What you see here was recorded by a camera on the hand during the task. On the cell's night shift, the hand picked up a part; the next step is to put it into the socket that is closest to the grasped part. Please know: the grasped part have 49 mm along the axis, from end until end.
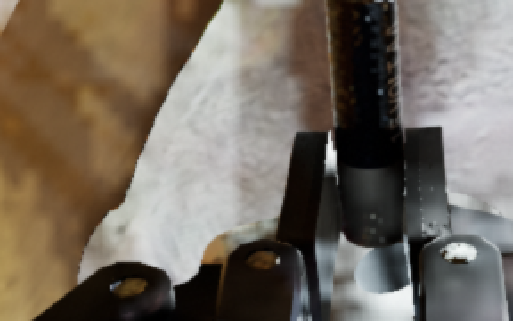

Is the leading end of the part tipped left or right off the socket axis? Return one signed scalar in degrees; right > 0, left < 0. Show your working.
Leading end at [374, 236]
30 mm back along its center line: [365, 92]
If it were straight, that would be at [324, 105]
The difference has a component of 43.3 px right
At about 5.55 px/mm, that's 43.3 / 5.55 = 7.8 mm
Its rear end leans asin(7.8 / 30) = 15° that way, so its leading end points left
=> -15
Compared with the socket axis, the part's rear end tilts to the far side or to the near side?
Far side
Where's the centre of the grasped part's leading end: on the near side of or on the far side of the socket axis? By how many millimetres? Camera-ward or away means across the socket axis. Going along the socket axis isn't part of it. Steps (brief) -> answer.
Leading end at [374, 236], socket at [388, 267]
Gap along the axis ≈ 7.9 mm
Pushed straight in, it lands at [386, 267]
Its miss has a component of 0.4 px to the far side
Scale that way ≈ 3.04 px/mm
Offset = 0.4 / 3.04 = 0.1 mm
=> Far side, 0.1 mm
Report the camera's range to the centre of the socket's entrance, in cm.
19.6 cm
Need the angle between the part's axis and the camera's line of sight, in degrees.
60°
